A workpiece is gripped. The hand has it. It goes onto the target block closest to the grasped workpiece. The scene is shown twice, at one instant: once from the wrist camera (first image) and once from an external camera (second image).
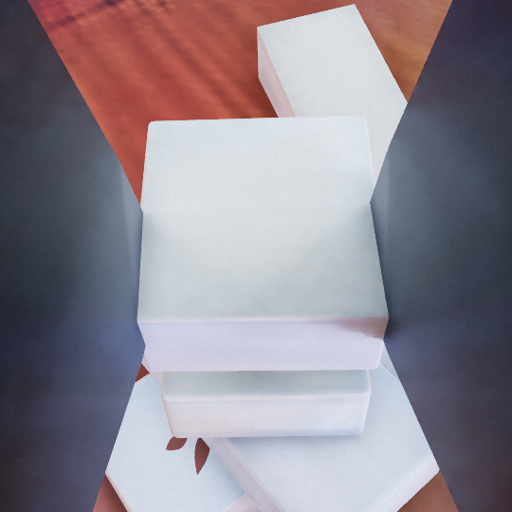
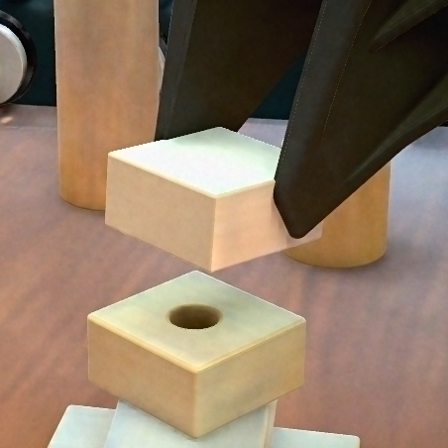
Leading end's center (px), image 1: (260, 268)
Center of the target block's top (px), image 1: (262, 307)
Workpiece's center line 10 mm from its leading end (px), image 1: (258, 228)
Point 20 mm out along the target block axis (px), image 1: (259, 230)
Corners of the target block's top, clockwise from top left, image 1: (168, 233), (350, 226), (374, 395), (159, 401)
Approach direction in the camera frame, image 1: [0.06, 0.65, 0.76]
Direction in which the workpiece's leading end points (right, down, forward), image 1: [0.06, 0.59, 0.80]
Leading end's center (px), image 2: (212, 231)
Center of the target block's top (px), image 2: (196, 316)
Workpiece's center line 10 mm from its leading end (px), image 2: (216, 181)
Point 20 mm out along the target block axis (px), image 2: (197, 220)
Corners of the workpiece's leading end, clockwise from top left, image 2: (103, 224), (214, 194), (323, 238), (210, 274)
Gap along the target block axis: 16.5 mm
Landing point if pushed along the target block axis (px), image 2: (211, 309)
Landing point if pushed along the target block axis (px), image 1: (262, 329)

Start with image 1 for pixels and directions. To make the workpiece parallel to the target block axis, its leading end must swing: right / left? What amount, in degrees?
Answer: 0°

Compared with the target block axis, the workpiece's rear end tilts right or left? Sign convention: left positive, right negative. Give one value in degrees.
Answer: 0

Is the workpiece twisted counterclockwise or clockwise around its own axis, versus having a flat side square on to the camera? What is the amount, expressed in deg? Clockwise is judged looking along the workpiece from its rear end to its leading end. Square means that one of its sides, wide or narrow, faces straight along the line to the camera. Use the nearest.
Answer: 1° clockwise

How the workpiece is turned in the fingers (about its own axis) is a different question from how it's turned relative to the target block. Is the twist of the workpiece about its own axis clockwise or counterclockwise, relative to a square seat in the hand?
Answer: Clockwise

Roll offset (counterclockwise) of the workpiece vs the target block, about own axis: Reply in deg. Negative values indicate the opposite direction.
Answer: -1

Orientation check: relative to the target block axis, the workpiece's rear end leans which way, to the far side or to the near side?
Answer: Near side

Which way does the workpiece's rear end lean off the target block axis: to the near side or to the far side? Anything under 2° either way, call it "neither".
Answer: Near side

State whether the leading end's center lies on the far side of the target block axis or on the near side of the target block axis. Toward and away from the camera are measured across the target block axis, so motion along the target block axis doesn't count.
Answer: Near side

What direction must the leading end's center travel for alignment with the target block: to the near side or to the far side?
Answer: Far side

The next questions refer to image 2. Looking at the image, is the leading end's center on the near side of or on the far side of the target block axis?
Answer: Far side

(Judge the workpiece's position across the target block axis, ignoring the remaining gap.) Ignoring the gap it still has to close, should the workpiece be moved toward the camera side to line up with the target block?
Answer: Yes
